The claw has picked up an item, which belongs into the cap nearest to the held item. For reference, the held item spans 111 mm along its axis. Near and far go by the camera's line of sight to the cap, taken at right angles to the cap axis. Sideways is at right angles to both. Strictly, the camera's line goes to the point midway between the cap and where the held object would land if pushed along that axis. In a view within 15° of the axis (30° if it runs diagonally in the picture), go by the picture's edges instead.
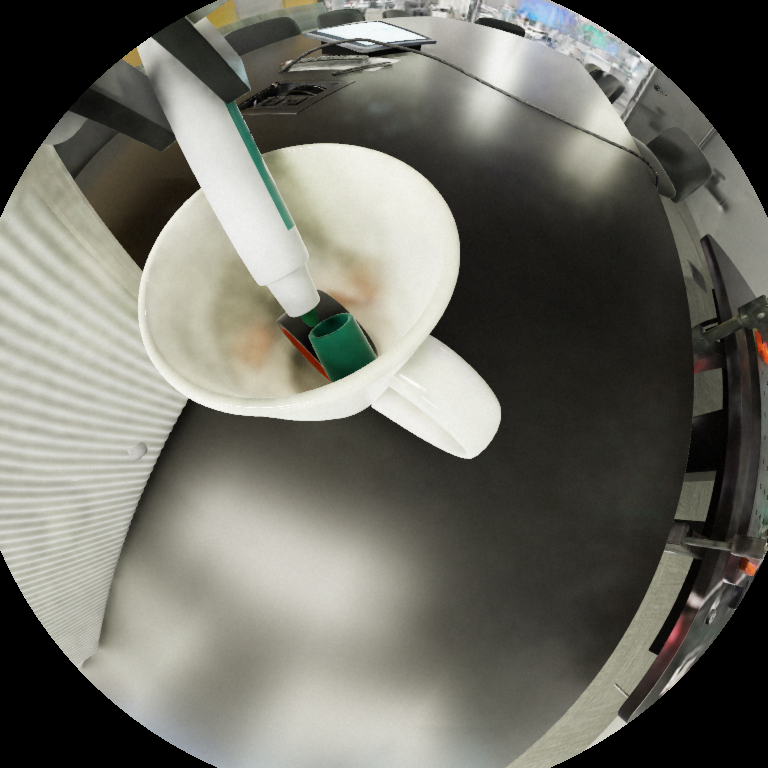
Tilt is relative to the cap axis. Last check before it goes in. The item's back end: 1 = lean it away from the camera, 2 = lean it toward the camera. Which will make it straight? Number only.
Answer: 1
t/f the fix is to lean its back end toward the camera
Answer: false
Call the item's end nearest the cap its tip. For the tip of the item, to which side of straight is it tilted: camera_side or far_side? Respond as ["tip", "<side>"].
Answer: ["tip", "far_side"]
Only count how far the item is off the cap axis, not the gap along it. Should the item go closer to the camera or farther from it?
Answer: Farther
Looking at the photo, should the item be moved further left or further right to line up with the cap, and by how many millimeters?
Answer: Further right, 4.5 mm
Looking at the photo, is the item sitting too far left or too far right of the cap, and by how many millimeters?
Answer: Too far left, 4.5 mm
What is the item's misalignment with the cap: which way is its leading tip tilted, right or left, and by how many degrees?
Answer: Right, 2 degrees
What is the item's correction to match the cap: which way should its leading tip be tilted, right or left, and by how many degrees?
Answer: Left, 2 degrees
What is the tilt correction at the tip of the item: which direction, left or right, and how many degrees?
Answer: Left, 2°
